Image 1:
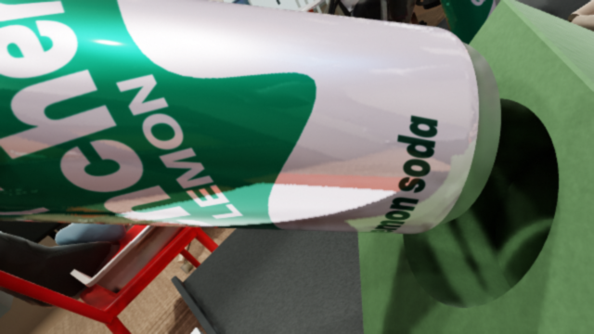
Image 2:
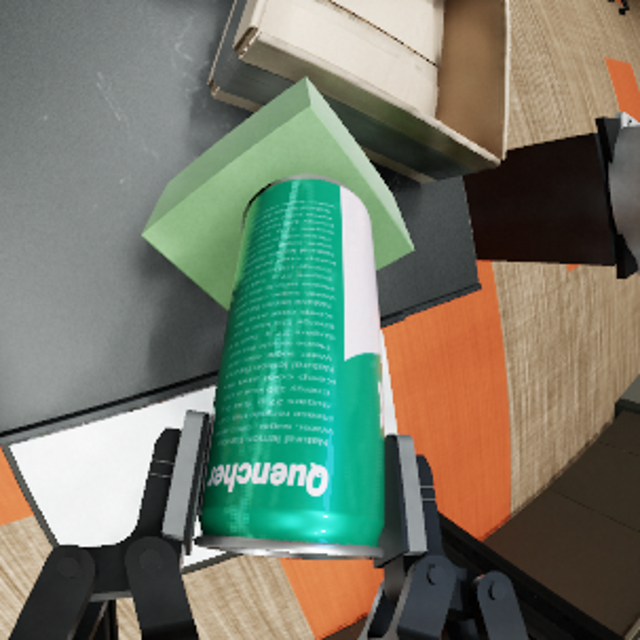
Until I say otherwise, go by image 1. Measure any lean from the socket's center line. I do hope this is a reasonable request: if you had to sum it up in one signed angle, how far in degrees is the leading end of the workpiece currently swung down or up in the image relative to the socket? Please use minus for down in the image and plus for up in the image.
+11.8°

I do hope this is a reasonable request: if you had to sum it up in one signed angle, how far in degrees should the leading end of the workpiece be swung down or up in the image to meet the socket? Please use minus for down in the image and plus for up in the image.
-11.8°

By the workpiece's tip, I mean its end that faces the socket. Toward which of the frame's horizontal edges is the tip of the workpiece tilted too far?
Toward the top edge

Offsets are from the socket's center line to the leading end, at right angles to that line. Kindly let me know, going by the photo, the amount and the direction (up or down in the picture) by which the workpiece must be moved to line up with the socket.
Down, 14.8 mm

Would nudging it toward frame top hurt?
Yes

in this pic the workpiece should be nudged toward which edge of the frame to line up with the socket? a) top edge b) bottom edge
b
